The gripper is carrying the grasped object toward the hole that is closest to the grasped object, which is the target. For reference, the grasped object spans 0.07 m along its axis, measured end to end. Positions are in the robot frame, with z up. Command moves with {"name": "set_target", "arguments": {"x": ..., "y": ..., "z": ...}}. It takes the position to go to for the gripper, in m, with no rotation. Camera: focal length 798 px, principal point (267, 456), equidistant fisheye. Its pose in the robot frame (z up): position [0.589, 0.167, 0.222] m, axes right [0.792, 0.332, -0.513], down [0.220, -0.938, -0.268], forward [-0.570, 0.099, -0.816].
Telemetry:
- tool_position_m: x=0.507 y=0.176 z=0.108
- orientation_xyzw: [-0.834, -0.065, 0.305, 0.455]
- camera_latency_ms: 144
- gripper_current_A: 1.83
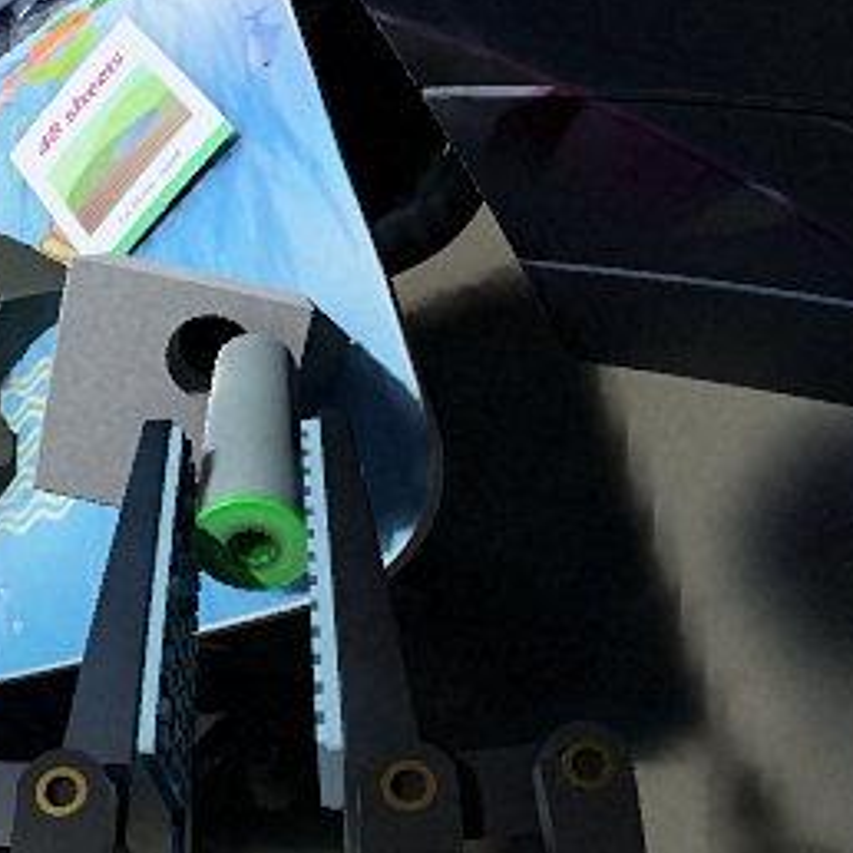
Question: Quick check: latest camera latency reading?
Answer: 144 ms
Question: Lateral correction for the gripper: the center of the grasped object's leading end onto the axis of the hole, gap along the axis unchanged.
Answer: {"name": "set_target", "arguments": {"x": 0.498, "y": 0.173, "z": 0.114}}
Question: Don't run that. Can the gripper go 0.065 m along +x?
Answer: {"name": "set_target", "arguments": {"x": 0.572, "y": 0.176, "z": 0.108}}
